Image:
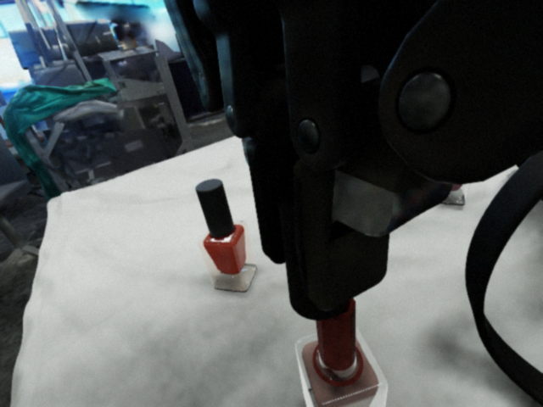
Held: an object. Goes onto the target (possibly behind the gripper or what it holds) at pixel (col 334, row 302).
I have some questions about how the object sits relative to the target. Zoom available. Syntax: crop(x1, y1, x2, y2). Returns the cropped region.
crop(260, 220, 400, 360)
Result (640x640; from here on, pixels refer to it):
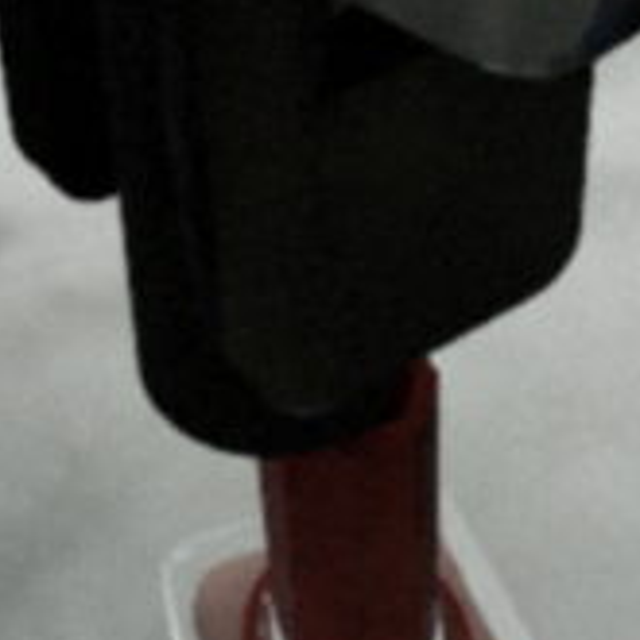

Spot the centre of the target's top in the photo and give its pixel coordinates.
(342, 375)

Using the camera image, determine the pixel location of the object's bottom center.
(262, 357)

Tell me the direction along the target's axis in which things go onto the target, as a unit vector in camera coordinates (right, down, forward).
[0.15, 0.85, 0.51]

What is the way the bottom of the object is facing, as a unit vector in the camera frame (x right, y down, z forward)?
[0.11, 0.88, 0.45]

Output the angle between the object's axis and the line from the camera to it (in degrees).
44

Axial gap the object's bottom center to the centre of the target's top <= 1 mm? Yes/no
No

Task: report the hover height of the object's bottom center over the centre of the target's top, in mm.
3.4

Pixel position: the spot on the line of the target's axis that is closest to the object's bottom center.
(341, 342)

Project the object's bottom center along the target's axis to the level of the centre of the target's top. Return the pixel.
(265, 390)

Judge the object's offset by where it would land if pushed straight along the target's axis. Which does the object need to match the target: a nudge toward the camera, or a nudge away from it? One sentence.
It needs a nudge away from the camera.

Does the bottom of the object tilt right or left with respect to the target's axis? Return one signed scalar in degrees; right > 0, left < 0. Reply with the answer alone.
-2

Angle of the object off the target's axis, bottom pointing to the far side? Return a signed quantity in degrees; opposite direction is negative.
-4

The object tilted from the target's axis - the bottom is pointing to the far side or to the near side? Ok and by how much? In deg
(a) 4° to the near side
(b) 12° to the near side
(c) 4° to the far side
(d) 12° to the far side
a

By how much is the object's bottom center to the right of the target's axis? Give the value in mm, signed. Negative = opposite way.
-5.2

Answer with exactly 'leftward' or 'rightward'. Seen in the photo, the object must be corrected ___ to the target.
rightward

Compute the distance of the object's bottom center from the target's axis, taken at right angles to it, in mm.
5.4
